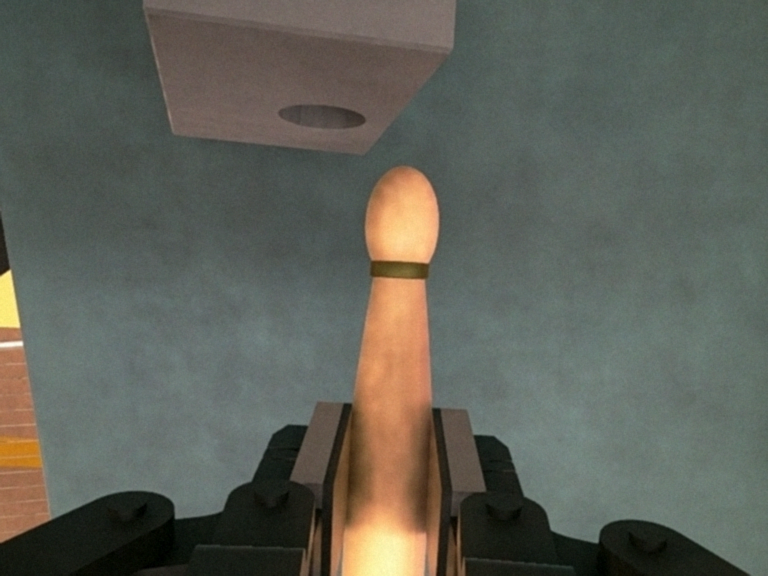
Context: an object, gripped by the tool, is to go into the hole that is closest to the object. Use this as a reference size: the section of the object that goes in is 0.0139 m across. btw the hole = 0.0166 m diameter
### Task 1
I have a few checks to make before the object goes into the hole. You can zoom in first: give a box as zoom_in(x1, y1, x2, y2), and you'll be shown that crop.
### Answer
zoom_in(220, 70, 610, 460)
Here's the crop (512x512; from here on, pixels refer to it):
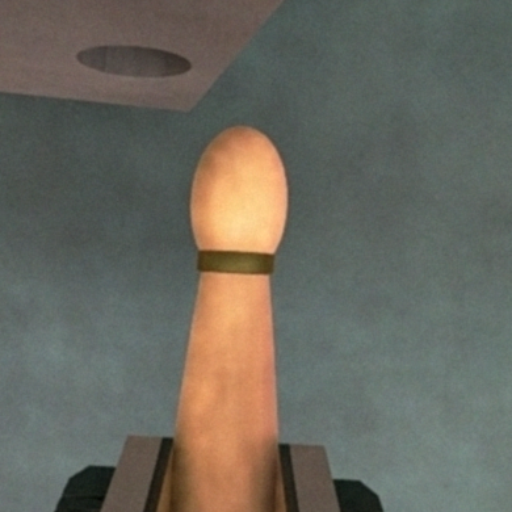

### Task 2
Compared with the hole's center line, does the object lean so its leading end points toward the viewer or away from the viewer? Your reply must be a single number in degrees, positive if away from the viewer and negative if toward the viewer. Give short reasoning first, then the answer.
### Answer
If it were straight, the object would be seen about 78° from end-on
It's seen about 82° from end-on
Its rear end leans 82 - 78 = 4° away from the viewer, so its leading end points toward the viewer
=> -4

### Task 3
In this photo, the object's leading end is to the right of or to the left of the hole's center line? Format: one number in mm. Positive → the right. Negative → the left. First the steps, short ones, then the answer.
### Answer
Leading end at (243, 127), hole at (134, 62)
Gap along the axis ≈ 8.4 mm
Pushed straight in, it lands at (246, 69)
Its miss has a component of 112.8 px to the right
Scale that way ≈ 6.98 px/mm
Offset = 112.8 / 6.98 = 16.2 mm
=> 16.2
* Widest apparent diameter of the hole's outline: 116 px
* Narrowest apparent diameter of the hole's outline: 31 px
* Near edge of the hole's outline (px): (131, 45)
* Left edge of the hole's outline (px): (75, 58)
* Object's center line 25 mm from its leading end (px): (233, 301)
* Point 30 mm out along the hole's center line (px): (120, 270)
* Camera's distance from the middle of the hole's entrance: 15.7 cm
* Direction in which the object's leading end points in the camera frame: [0.06, -1.00, -0.01]
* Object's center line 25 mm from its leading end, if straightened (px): (232, 301)
